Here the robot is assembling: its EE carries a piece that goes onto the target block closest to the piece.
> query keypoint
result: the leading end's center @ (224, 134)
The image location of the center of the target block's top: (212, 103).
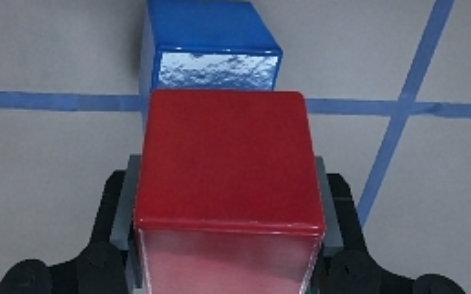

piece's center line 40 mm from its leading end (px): (225, 239)
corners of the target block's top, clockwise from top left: (156, 46), (285, 51), (260, 153), (145, 152)
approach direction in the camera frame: [-0.11, -0.50, 0.86]
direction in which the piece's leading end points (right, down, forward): [0.07, -0.68, 0.73]
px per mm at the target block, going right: 2.5
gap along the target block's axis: 22.3 mm
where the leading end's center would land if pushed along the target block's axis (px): (212, 99)
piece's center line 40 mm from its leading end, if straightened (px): (253, 220)

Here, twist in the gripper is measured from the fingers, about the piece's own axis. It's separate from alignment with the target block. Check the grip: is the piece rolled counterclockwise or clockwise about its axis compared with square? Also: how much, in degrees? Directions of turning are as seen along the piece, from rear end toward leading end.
clockwise, 3°

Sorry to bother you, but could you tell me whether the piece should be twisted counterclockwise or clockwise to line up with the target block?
Clockwise

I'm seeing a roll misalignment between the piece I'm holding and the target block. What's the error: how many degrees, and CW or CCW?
9° CCW

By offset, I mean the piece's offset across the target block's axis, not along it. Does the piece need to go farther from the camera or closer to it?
Farther from the camera, by 1.9 mm.

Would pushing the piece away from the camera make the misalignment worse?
No

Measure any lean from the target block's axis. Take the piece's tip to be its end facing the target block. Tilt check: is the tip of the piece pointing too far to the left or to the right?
right

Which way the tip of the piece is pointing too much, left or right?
It points too much to the right.

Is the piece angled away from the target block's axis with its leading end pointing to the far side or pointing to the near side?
near side

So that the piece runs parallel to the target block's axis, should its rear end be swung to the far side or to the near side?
near side

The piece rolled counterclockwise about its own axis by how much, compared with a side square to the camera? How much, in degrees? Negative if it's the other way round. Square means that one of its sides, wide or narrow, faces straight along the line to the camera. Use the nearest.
-2
